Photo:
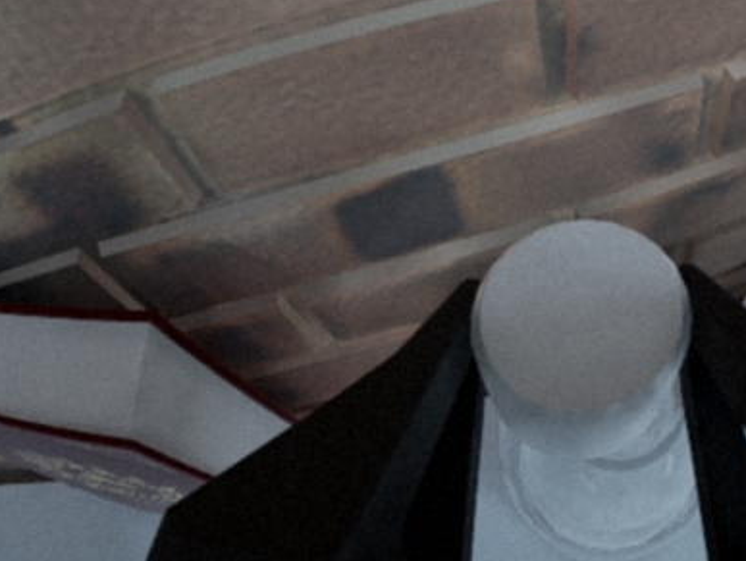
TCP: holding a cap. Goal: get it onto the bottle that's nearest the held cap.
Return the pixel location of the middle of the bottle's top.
(627, 377)

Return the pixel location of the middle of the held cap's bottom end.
(579, 368)

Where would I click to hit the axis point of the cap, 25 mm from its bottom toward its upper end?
(581, 321)

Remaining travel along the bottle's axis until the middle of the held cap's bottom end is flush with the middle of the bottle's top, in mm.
29.1 mm

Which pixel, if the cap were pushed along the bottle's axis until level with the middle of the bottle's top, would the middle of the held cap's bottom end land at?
(581, 406)

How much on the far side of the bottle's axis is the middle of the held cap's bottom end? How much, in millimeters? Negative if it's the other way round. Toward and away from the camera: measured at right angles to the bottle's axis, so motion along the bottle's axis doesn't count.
-8.5

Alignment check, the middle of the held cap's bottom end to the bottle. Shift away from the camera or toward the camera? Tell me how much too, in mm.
away, 8.5 mm

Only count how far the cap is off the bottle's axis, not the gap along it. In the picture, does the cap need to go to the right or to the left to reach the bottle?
It needs to go to the right.

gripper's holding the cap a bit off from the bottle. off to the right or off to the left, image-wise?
to the left

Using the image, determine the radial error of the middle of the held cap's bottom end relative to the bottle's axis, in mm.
13.5 mm
